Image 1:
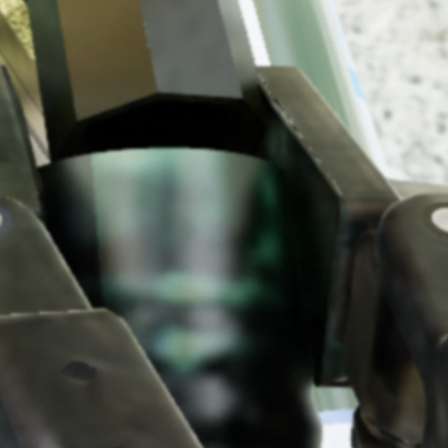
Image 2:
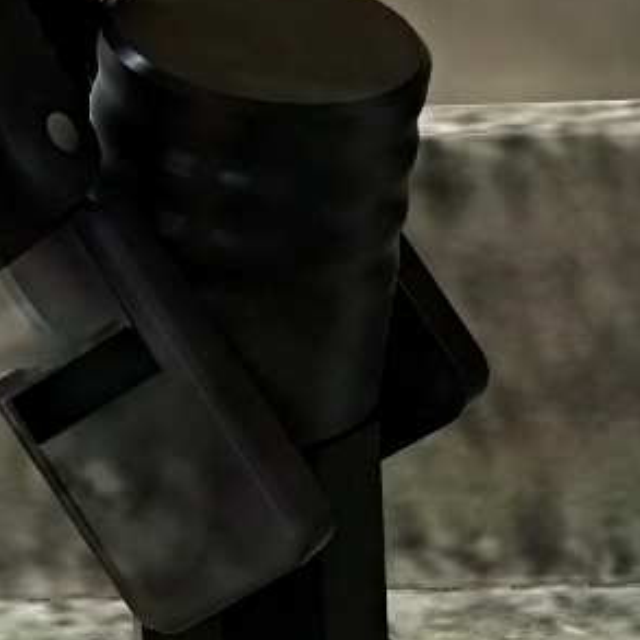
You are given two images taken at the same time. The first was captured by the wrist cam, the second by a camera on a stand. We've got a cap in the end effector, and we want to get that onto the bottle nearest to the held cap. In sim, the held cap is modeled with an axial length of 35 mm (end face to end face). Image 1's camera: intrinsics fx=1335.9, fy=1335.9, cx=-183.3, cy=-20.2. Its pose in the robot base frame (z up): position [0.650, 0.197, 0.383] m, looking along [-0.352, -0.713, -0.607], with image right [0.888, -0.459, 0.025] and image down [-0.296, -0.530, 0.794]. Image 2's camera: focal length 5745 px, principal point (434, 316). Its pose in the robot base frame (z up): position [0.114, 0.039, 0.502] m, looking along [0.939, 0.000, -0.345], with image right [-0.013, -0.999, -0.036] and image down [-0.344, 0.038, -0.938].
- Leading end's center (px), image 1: (145, 187)
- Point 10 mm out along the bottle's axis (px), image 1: (176, 227)
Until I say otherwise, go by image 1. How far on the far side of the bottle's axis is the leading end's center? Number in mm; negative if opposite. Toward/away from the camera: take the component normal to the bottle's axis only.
-2.2
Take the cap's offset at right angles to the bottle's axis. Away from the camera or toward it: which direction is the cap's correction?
Away from the camera.
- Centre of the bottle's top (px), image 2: (248, 413)
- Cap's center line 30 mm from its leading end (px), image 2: (260, 84)
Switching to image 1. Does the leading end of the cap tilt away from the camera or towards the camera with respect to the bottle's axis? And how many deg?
Towards, 11.9 deg
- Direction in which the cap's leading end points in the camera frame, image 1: [0.02, -0.91, 0.41]
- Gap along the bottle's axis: 5.7 mm
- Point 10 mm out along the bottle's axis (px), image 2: (243, 315)
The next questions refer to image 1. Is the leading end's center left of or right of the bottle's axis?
Left
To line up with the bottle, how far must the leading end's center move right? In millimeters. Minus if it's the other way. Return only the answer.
2.5
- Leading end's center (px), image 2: (217, 367)
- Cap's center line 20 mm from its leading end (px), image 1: (161, 370)
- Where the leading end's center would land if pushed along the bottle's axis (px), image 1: (136, 144)
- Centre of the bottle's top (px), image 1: (160, 149)
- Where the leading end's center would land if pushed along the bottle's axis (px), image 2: (220, 422)
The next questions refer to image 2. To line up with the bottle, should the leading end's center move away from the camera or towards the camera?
Away
